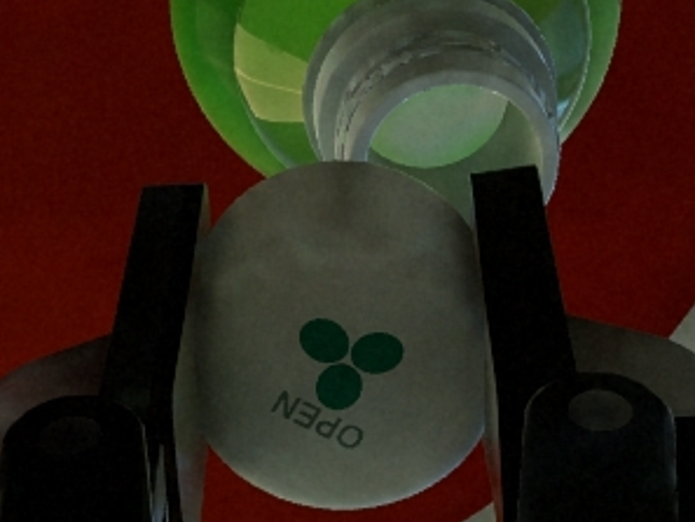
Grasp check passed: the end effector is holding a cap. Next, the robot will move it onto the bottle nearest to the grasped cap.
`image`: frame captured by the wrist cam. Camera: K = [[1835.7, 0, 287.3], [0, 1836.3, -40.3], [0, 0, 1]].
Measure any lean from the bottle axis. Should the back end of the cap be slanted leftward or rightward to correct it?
It should be slanted rightward.

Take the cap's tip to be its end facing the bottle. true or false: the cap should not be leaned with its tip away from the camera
true

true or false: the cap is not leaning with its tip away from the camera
false

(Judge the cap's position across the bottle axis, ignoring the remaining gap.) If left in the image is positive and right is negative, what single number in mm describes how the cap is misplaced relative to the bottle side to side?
+15 mm

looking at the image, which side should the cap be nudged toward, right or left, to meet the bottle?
right

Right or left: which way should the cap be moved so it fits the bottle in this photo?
right
